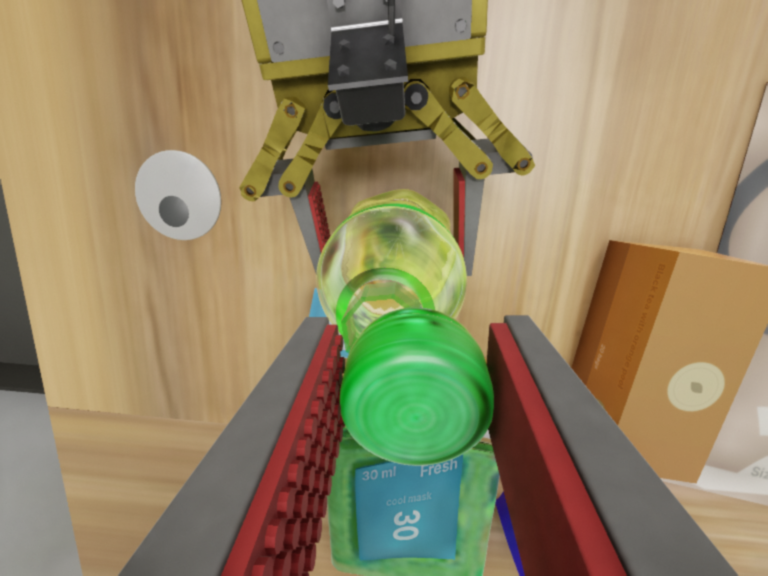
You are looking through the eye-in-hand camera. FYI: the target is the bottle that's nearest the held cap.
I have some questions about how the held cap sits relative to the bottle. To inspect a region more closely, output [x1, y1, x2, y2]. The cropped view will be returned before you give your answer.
[250, 210, 540, 500]
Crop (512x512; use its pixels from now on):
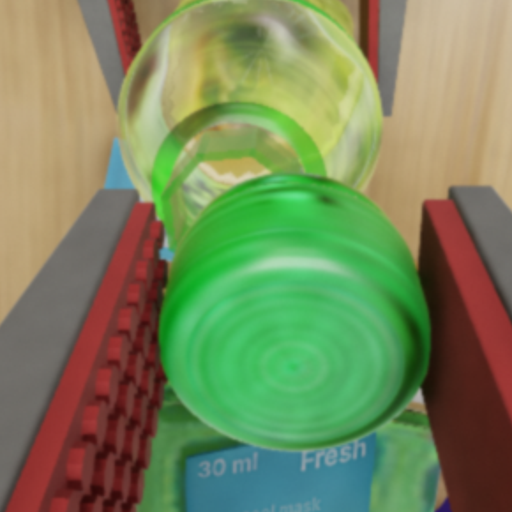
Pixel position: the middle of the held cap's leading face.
(291, 267)
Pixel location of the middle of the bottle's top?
(233, 217)
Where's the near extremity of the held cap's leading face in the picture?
(301, 170)
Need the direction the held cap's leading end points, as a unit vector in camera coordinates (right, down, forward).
[0.06, -0.45, 0.89]
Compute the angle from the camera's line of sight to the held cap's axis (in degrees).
37
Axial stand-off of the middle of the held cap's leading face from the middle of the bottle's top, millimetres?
24 mm
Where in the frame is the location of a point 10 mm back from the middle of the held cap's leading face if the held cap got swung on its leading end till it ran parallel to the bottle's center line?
(292, 307)
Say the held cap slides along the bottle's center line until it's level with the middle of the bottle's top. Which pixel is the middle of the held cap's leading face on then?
(289, 198)
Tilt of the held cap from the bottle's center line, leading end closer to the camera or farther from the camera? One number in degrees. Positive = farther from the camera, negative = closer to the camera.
-10
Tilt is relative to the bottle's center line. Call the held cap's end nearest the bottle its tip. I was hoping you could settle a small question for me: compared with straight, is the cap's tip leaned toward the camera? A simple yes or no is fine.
Yes
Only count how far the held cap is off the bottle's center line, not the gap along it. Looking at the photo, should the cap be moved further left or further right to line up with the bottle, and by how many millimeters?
Further left, 9 mm
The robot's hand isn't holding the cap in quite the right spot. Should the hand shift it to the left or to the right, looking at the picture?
It should shift it to the left.
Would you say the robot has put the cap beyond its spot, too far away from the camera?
No
